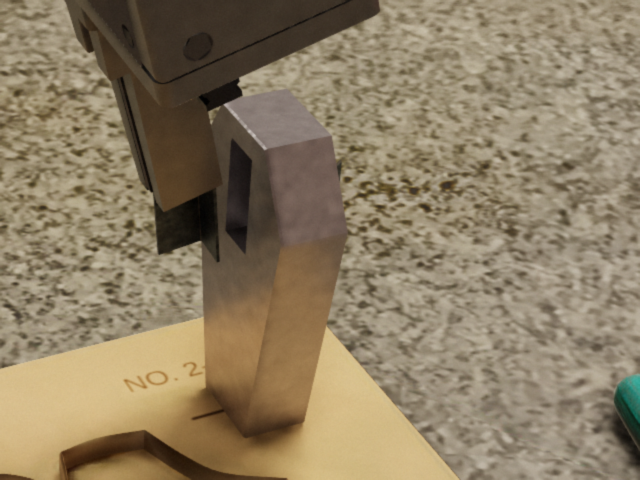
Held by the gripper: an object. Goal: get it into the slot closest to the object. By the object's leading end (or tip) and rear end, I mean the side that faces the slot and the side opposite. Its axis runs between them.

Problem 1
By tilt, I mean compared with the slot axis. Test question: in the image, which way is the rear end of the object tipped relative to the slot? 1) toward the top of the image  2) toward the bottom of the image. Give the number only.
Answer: 2
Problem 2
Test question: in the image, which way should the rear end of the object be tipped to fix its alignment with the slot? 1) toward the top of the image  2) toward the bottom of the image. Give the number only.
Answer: 1
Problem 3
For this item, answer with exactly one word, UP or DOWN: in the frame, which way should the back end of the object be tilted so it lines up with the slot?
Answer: UP
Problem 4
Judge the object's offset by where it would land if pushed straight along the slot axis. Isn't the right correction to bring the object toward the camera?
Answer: Yes
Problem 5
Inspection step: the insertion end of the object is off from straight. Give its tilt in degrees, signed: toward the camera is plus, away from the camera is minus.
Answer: 5°
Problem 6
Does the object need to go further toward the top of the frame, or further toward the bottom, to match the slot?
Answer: Further toward the top
